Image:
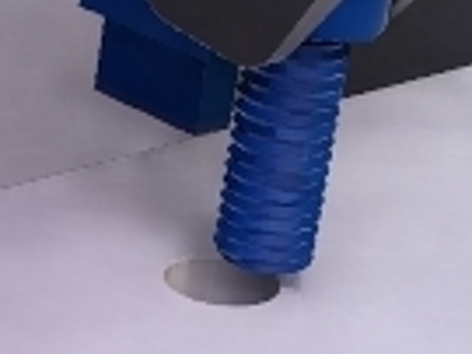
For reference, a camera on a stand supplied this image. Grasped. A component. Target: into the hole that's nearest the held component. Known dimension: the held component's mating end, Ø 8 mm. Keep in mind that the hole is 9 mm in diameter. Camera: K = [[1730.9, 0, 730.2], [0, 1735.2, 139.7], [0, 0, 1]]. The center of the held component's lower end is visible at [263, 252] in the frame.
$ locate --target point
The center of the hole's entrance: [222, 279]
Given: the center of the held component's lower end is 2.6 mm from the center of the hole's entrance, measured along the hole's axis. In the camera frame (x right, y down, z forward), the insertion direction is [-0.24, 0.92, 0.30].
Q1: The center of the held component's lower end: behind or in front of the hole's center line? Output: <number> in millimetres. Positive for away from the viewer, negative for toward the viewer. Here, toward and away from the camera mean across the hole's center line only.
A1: 0.7
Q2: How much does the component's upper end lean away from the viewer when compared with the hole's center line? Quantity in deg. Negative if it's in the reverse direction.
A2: -1
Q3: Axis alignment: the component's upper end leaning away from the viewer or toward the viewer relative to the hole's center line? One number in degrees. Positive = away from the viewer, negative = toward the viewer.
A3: -1
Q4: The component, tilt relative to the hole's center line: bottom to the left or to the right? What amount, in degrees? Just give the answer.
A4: 0°
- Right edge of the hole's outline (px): [279, 287]
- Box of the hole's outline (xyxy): [164, 255, 278, 304]
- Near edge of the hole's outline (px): [217, 303]
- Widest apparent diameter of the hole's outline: 115 px
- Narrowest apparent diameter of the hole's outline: 47 px
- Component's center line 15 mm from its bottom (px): [292, 80]
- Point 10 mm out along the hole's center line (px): [241, 166]
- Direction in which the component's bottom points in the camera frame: [-0.24, 0.92, 0.31]
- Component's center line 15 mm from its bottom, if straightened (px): [293, 80]
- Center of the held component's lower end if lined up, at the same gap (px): [227, 250]
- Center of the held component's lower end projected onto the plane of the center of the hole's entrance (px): [258, 281]
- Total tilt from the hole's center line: 1°
